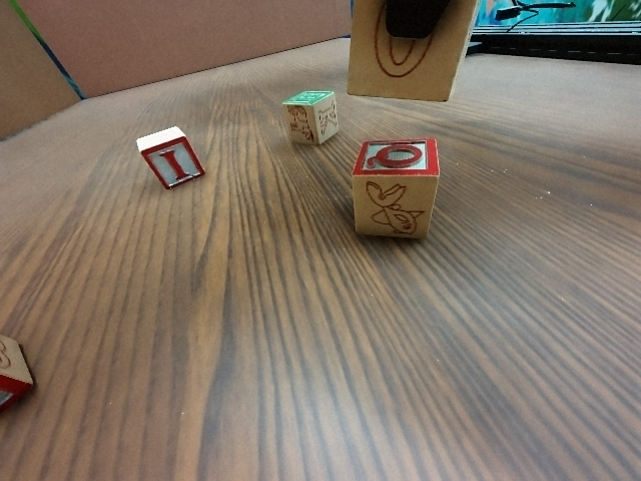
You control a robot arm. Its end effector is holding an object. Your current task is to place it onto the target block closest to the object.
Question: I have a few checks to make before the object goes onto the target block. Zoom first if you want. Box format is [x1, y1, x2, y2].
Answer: [290, 0, 500, 210]
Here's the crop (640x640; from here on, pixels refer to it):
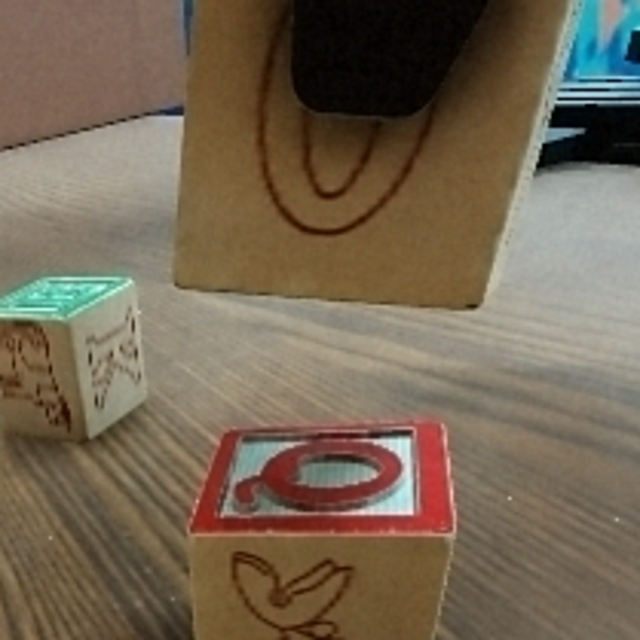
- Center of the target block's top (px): (322, 471)
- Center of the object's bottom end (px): (343, 289)
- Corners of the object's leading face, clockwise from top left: (166, 289), (253, 274), (498, 289), (479, 312)
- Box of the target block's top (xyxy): [183, 417, 460, 533]
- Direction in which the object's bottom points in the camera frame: [-0.03, 0.81, 0.58]
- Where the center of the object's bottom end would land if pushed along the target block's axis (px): (331, 463)

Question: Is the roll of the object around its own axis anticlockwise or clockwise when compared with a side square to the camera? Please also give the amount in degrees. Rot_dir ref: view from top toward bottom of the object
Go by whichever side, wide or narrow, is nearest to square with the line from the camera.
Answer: Clockwise, 10.9°

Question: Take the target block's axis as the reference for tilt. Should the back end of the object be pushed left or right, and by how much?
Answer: Left, 8.2°

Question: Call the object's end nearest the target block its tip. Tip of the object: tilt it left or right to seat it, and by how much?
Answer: Right by 8.2°

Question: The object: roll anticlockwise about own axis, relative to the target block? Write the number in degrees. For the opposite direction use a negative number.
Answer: -11.0

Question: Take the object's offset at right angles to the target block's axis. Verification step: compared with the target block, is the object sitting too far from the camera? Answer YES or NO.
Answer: YES

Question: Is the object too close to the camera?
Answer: No.

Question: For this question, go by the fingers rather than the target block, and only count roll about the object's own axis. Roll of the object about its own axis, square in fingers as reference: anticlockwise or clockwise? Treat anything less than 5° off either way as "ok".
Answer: Clockwise

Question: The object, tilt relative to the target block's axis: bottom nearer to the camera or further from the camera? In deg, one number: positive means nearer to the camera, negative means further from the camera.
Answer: 10.7

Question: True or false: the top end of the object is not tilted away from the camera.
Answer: False

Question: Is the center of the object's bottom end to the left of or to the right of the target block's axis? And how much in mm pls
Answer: Right, 1.1 mm
